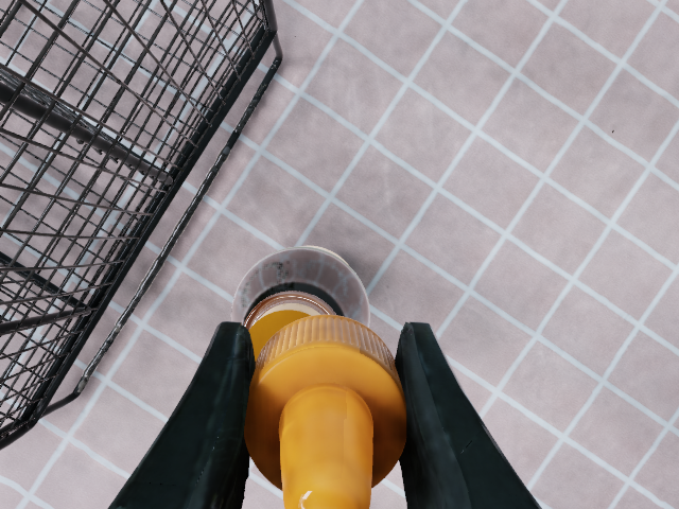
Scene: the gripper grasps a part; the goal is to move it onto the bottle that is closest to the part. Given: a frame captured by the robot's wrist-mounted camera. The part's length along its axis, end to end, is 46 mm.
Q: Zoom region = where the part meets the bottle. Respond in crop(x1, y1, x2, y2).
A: crop(200, 229, 480, 509)
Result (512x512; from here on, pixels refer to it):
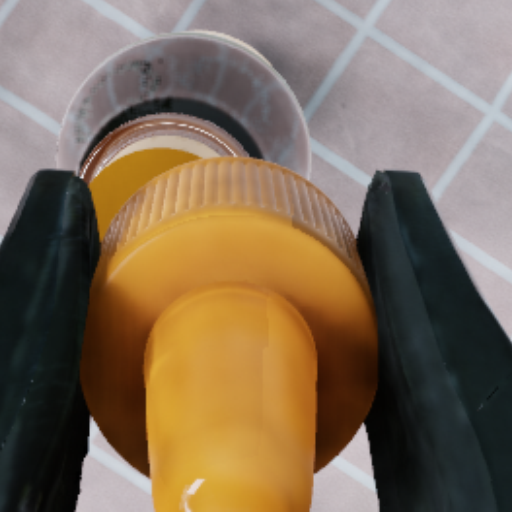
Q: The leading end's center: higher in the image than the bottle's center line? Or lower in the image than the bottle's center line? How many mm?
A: 0.1 mm lower
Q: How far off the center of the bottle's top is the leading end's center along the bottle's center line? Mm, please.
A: Hard to tell from nearly end-on: roughly 19 to 34 mm. A look from the side would help.
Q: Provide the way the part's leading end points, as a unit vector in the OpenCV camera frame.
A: [-0.03, -0.11, 0.99]
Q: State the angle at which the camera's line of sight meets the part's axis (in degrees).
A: 21
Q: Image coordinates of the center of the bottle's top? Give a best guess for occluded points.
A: (160, 234)
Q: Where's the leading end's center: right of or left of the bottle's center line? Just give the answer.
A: right
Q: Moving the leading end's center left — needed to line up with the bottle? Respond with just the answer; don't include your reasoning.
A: yes
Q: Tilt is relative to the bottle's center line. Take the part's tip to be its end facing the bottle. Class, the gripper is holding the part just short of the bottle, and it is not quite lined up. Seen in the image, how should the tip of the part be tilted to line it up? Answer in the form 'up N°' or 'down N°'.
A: down 4°
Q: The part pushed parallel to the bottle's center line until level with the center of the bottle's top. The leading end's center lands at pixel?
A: (230, 234)
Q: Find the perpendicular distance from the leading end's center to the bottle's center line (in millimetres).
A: 10.2
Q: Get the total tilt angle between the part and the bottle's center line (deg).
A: 4
